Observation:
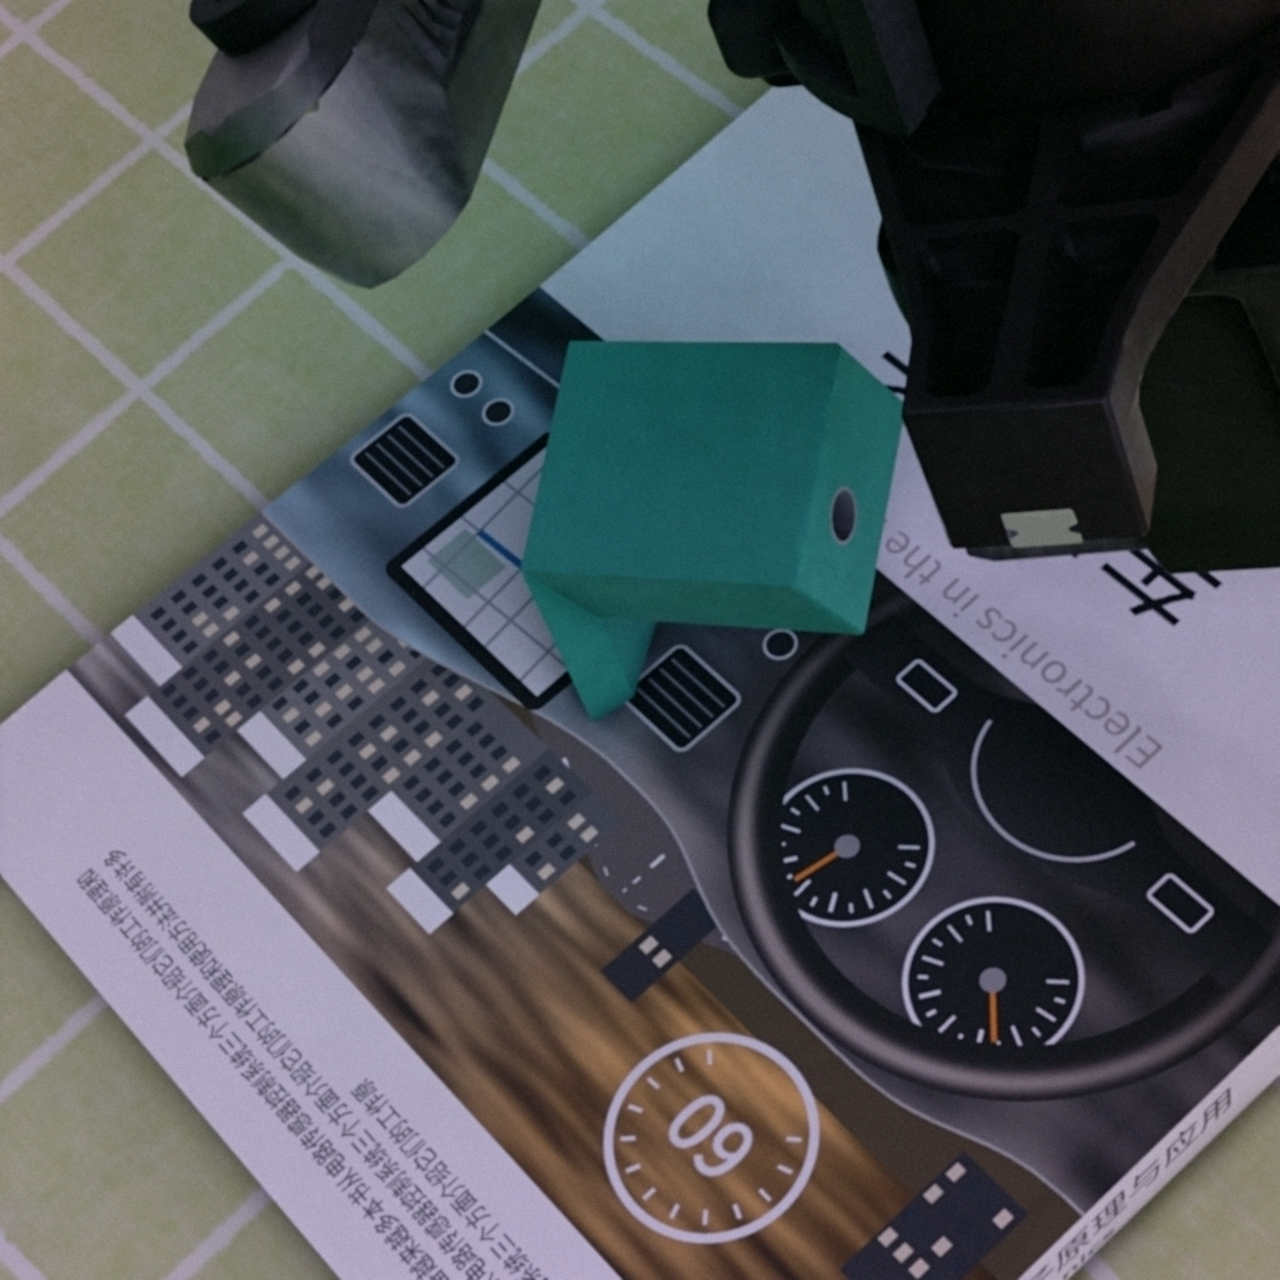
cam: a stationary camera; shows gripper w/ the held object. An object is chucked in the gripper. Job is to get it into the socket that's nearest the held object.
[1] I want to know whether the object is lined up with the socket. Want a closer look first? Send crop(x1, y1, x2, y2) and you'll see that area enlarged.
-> crop(780, 420, 1010, 650)
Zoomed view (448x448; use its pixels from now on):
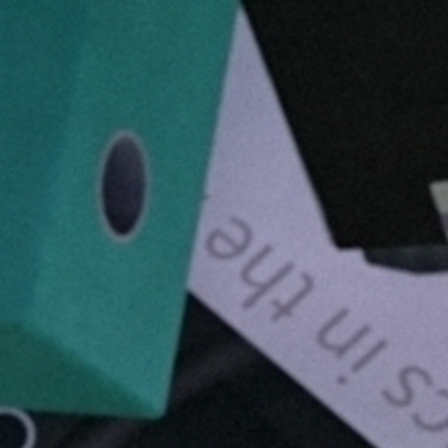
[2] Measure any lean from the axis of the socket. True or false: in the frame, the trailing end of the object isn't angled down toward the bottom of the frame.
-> True
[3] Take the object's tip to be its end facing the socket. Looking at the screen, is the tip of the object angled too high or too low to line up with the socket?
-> Too low
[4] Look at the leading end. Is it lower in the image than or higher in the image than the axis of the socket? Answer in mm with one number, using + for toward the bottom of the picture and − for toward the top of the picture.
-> 2.9
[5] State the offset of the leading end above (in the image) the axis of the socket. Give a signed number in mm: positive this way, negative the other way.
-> -2.9
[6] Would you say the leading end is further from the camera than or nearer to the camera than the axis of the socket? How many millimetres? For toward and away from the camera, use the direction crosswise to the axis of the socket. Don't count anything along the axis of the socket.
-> 0.1 mm further
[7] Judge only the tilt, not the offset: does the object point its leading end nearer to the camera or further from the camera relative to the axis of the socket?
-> nearer
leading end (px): [367, 237]
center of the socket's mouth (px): [123, 186]
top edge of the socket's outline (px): [126, 136]
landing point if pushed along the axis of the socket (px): [122, 226]
